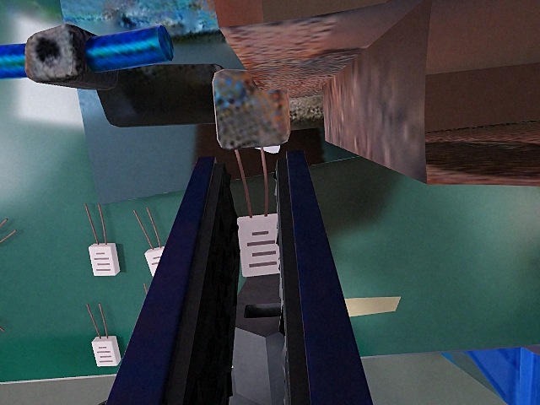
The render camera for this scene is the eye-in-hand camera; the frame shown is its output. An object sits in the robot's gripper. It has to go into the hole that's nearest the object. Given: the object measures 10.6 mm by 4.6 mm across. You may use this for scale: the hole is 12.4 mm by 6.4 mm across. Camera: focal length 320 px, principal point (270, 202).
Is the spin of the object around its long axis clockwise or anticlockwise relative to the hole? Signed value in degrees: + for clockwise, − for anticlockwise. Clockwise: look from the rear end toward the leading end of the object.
-7
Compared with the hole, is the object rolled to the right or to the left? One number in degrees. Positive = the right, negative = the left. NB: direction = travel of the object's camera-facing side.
7
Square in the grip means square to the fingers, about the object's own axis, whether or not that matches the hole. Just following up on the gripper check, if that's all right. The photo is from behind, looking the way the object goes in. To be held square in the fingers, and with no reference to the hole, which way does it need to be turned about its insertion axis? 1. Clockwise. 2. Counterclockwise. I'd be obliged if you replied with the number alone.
1
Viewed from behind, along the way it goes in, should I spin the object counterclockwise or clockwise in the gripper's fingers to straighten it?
clockwise
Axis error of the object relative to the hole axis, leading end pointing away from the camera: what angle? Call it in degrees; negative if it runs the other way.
0
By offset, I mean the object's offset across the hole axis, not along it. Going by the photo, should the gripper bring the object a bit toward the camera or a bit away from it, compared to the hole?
A bit away from the camera, 2.1 mm.
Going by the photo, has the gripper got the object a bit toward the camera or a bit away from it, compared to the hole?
A bit toward the camera, 2.1 mm.
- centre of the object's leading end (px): (263, 271)
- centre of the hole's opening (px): (267, 310)
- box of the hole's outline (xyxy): [243, 302, 290, 318]
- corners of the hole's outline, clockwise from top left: (245, 304), (289, 302), (290, 316), (243, 318)
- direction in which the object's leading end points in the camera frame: [0.07, 0.96, 0.26]
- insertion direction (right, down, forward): [0.08, 0.96, 0.25]
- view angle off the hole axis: 57 deg
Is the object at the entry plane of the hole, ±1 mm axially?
no
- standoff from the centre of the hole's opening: 12.5 mm
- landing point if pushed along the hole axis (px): (267, 314)
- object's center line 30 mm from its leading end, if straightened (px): (252, 154)
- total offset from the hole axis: 2.1 mm
